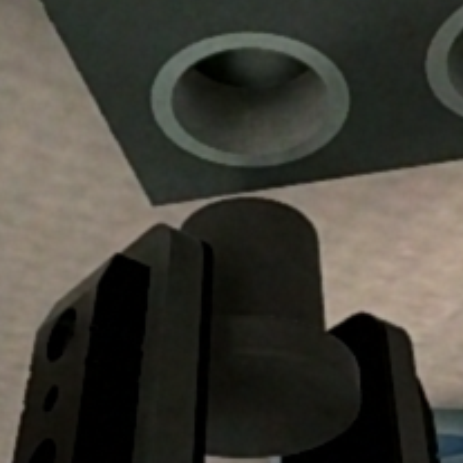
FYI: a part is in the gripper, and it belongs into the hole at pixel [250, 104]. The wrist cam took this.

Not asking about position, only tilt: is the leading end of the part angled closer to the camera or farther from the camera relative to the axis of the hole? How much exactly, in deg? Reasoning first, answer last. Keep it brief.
If it were straight, the part would be seen about 55° from end-on
It's seen about 55° from end-on
Its tail end leans 55 - 55 = 0°
Final answer: 0°
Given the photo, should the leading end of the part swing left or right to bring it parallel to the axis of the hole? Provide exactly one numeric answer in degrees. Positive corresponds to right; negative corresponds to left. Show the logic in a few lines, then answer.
Leading end at [247, 235]
20 mm back along its center line: [246, 358]
If it were straight, that would be at [245, 358]
The difference has a component of 0.4 px right
At about 7.37 px/mm, that's 0.4 / 7.37 = 0.1 mm
Its tail end leans asin(0.1 / 20) = 0° that way
Final answer: 0
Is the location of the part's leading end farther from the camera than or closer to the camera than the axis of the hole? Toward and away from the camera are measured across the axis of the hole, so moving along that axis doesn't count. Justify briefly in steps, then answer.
Leading end at [247, 235], hole at [250, 104]
Gap along the axis ≈ 12.4 mm
Pushed straight in, it lands at [249, 169]
Its miss has a component of 65.6 px farther from the camera
Scale that way ≈ 4.22 px/mm
Offset = 65.6 / 4.22 = 15.5 mm
Final answer: Farther
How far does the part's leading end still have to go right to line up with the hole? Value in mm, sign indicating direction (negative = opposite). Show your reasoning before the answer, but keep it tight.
Leading end at [247, 235], hole at [250, 104]
Gap along the axis ≈ 12.4 mm
Pushed straight in, it lands at [249, 169]
Its miss has a component of 0.2 px left
Scale that way ≈ 6.49 px/mm
Offset = 0.2 / 6.49 = 0.0 mm
Final answer: 0.0
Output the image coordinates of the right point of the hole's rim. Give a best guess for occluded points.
[329, 105]
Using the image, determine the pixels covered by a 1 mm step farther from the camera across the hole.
4.5
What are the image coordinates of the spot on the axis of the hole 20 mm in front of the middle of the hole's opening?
[248, 215]
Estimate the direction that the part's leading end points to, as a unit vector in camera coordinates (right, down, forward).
[-0.01, -0.69, 0.72]
